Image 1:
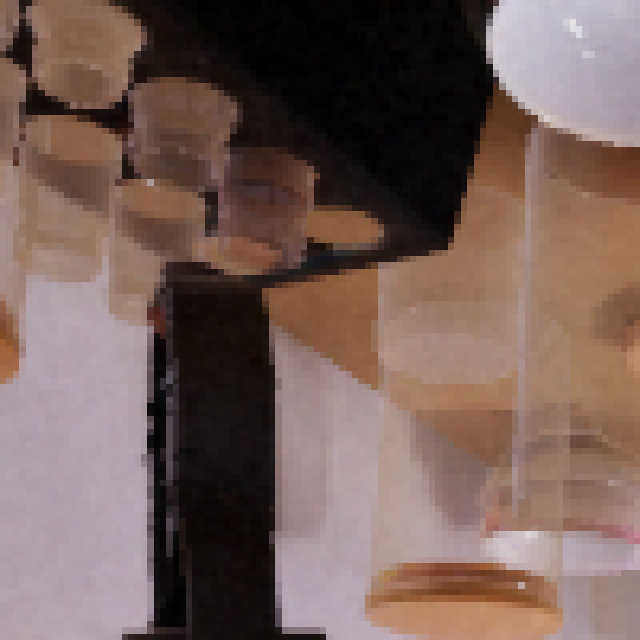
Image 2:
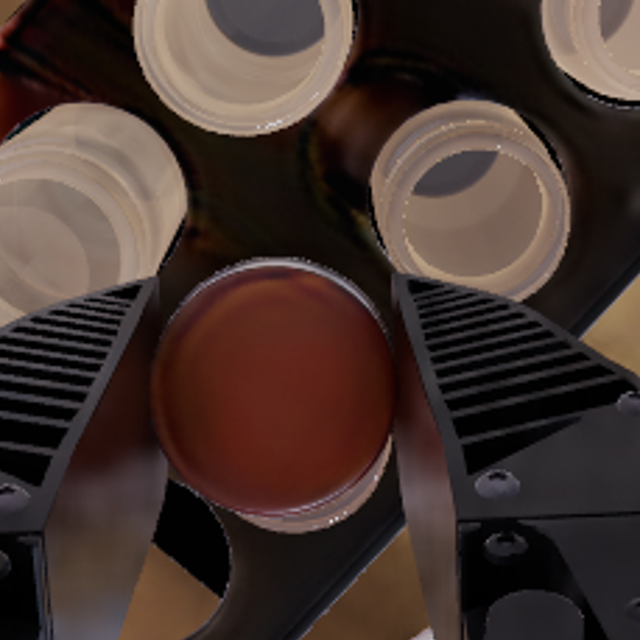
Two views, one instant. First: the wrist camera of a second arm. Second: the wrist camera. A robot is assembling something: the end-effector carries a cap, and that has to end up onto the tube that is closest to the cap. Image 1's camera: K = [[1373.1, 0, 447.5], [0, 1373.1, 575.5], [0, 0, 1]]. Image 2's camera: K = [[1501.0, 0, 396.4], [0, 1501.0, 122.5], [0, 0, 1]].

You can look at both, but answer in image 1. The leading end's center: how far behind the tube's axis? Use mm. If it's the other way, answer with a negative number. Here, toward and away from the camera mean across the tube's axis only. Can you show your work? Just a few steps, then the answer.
Image 1: leading end at [208, 289], tube at [259, 254]
Image 2: leading end at [276, 377], tube at [294, 446]
Let g be the gap along the axis, d the offset away from image 1's camera, and s the offset to the right in image 1
s ≈ -14.2 mm
In image 1 it looks 12.1 mm out along the axis: 0.9 g + 0.44 d + 0.01 s = 12.1
In image 2 it looks -2.8 mm across the axis (right is positive): -0.98 d + 0.2 s = -2.8
Solving: g = 13.6 mm, d = 0.0 mm
Final answer: 0.0
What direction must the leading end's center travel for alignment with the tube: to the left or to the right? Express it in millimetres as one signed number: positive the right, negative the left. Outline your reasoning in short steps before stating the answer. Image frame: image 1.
Leading end at [208, 289], tube at [259, 254]
Gap along the axis ≈ 13.6 mm
Pushed straight on, it lands at [212, 248]
Its miss has a component of 47.3 px to the left
Scale that way ≈ 3.32 px/mm
Offset = 47.3 / 3.32 = 14.2 mm
Final answer: 14.2
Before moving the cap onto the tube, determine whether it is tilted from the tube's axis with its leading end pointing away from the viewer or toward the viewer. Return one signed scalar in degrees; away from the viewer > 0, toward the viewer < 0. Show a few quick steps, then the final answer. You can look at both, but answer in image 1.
If it were straight, the cap would be seen about 66° from end-on
It's seen about 64° from end-on
Its back end leans 66 - 64 = 2° toward the viewer, so its leading end points away from the viewer
Final answer: 2
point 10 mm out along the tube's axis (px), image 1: [256, 284]
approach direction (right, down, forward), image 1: [0.05, -0.97, 0.23]
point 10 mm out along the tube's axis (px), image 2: [292, 473]
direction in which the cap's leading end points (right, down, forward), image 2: [-0.06, 0.06, 1.00]
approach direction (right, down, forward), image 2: [-0.04, -0.14, 0.99]
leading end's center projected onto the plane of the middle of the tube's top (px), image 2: [280, 347]
